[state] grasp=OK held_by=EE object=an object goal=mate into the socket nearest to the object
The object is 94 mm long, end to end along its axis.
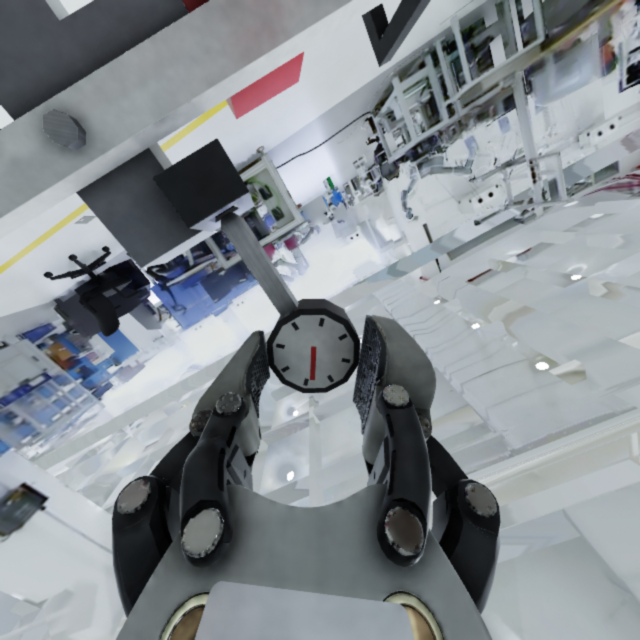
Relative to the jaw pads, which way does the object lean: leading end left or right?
left
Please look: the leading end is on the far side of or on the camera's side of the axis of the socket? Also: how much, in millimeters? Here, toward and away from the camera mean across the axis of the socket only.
Hard to tell from this view: somewhere between 6.0 mm to the camera's side and 5.0 mm to the far side. A closer look or another angle would help.
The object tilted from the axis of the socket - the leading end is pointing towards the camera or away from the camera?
away
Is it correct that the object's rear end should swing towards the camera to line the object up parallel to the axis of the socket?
no
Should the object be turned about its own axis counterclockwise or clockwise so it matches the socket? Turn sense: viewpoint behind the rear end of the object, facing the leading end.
clockwise
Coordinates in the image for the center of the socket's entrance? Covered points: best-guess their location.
(225, 213)
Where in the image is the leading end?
(227, 214)
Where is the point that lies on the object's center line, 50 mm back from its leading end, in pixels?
(290, 309)
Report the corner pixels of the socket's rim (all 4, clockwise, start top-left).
(210, 219), (235, 204), (238, 208), (216, 222)
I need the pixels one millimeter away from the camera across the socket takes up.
0.4
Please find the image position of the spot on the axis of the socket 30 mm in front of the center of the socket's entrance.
(263, 272)
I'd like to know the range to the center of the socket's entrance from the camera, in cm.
12.6 cm
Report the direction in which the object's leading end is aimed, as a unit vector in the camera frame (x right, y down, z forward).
[-0.52, -0.81, -0.26]
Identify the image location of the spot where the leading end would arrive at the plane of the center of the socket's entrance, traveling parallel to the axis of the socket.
(225, 212)
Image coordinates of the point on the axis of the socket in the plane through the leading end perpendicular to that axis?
(227, 216)
